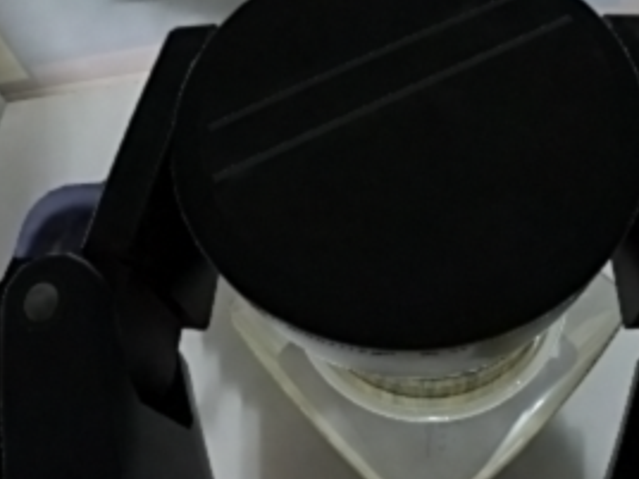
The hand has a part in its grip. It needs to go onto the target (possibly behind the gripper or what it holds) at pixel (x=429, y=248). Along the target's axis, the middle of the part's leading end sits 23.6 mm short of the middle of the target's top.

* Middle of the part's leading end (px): [412, 177]
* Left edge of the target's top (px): [290, 250]
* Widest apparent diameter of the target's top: 279 px
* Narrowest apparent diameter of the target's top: 252 px
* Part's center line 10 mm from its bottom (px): [410, 138]
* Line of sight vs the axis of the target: 24°
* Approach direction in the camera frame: [0.10, 0.60, 0.79]
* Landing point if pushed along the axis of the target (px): [416, 248]
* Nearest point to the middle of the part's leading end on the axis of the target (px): [429, 177]

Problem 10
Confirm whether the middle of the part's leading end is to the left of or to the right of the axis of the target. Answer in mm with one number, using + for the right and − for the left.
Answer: -2

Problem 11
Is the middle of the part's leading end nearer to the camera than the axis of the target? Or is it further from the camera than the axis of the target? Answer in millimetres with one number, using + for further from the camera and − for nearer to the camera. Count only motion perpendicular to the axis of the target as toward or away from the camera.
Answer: 0

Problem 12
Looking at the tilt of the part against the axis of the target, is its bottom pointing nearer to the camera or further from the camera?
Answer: Further

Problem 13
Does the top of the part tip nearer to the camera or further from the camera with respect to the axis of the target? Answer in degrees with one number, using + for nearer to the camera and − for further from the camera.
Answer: 3
